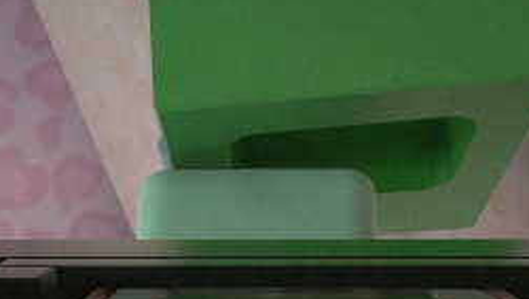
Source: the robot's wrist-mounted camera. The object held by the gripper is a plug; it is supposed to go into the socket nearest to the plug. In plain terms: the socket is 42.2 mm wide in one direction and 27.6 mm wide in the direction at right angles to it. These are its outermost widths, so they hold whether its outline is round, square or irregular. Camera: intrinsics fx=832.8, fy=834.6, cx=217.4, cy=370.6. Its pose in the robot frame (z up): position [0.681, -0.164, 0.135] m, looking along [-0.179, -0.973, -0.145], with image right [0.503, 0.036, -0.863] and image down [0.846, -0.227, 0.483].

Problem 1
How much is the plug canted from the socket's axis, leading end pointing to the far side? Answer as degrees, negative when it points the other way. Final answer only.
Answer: +7
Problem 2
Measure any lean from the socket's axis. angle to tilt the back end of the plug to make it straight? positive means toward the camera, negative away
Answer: -7°
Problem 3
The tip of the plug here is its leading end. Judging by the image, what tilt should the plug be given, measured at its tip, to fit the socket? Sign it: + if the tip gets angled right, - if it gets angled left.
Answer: -4°
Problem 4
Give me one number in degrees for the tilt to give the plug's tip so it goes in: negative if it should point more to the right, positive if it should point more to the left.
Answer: +4°
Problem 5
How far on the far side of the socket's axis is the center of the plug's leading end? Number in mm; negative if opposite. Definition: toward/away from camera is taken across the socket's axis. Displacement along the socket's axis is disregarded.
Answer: +3.6
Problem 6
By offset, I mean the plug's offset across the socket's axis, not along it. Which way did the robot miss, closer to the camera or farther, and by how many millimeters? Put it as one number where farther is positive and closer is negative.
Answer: +3.6 mm
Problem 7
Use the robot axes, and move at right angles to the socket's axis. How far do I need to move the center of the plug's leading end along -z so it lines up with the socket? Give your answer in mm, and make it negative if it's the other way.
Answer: +14.1
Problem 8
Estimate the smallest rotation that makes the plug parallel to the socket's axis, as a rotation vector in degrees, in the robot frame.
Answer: [3, 5, -6]
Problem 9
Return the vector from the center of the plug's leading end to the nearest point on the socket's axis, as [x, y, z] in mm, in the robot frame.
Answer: [7.2, 6.4, -14.1]
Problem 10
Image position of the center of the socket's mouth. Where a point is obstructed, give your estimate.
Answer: (346, 164)
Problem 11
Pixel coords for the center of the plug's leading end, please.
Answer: (257, 202)
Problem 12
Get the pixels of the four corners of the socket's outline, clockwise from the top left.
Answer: (224, 136), (483, 113), (449, 187), (233, 205)
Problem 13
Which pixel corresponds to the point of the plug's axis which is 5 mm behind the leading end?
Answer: (256, 226)
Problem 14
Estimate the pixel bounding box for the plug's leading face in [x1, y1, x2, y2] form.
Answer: [140, 162, 375, 235]
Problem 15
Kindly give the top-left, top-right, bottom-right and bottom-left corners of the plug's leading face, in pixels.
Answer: (140, 163), (375, 162), (358, 235), (157, 235)
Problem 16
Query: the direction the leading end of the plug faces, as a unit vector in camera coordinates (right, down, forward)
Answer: [0.03, -0.94, 0.33]
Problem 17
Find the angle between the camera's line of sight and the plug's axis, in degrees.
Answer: 59
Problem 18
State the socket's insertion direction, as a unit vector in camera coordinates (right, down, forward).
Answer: [-0.06, -0.97, 0.22]
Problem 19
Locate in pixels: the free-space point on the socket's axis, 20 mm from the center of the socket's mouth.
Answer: (357, 269)
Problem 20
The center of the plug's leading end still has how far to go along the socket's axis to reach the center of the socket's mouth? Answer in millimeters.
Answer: 3.8 mm
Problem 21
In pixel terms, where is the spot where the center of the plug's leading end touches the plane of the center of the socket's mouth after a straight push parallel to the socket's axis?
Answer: (255, 183)
